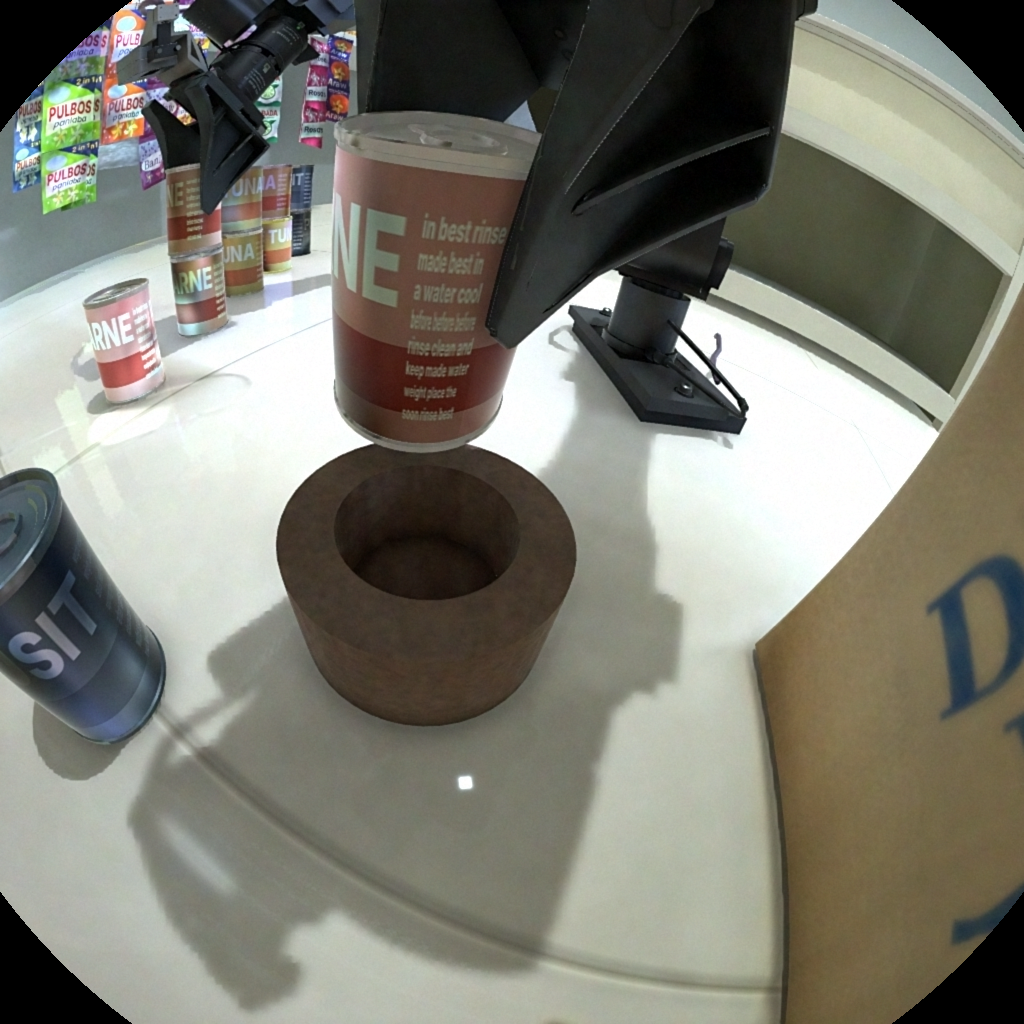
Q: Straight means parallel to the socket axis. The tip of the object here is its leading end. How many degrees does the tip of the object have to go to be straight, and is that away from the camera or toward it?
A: 14.8°, toward the camera
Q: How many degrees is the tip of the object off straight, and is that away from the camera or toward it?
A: 14.8°, away from the camera
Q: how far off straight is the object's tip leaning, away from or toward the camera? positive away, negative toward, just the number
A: +14.8°
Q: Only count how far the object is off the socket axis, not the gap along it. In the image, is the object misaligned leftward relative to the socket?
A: Yes
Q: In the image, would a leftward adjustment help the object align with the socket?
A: No
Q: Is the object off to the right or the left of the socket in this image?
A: The left
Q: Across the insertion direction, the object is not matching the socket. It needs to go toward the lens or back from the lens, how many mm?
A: Toward the lens, 30.8 mm.
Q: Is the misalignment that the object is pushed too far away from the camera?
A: Yes
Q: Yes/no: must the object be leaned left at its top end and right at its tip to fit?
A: yes
